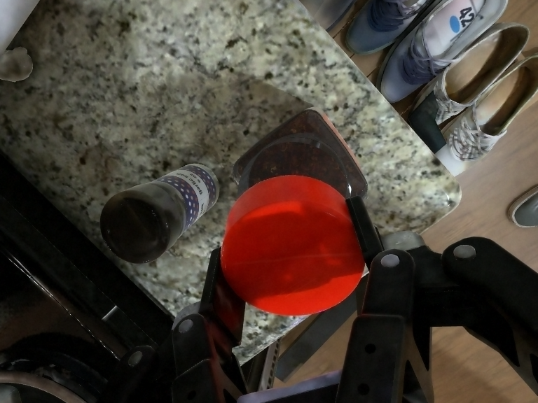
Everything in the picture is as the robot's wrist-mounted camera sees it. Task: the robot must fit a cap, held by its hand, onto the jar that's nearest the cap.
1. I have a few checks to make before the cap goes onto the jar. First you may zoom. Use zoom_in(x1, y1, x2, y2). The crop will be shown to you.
zoom_in(160, 40, 440, 320)
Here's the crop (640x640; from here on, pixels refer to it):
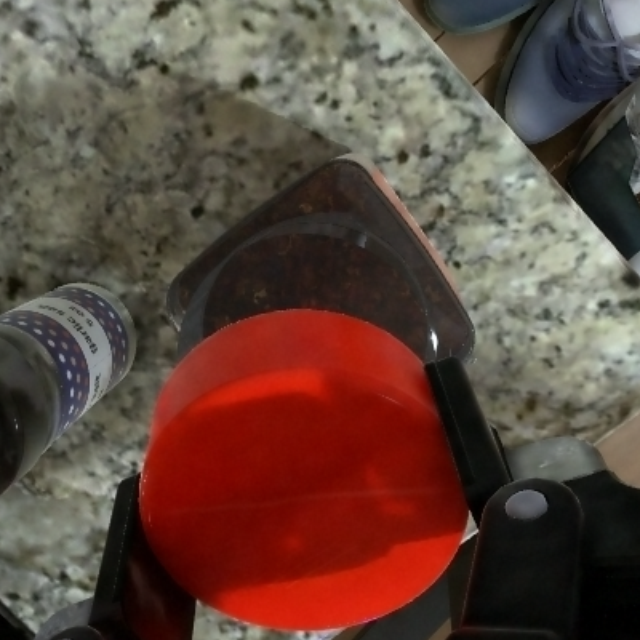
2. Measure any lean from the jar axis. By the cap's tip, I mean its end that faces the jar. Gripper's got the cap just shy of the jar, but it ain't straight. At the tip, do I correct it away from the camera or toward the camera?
Away
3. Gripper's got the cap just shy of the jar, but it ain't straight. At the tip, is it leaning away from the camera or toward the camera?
Toward
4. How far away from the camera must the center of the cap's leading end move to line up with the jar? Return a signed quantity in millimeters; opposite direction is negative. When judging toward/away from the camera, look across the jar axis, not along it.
-12.2
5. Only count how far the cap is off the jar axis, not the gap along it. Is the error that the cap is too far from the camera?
Yes
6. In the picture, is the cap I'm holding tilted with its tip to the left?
Yes
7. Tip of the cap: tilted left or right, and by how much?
Left by 10°
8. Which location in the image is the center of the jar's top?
(302, 364)
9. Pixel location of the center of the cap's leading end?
(298, 440)
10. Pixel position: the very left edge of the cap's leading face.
(153, 409)
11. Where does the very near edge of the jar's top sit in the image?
(341, 238)
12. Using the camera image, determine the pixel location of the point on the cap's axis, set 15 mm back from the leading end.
(300, 489)
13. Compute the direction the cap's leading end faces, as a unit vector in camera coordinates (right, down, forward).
[0.03, -0.49, 0.87]
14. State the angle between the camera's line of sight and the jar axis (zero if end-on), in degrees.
16 degrees
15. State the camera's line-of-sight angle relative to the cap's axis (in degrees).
34 degrees
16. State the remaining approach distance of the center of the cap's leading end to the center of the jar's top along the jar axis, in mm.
8.3 mm
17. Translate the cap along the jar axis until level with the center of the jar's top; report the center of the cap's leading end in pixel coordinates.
(303, 426)
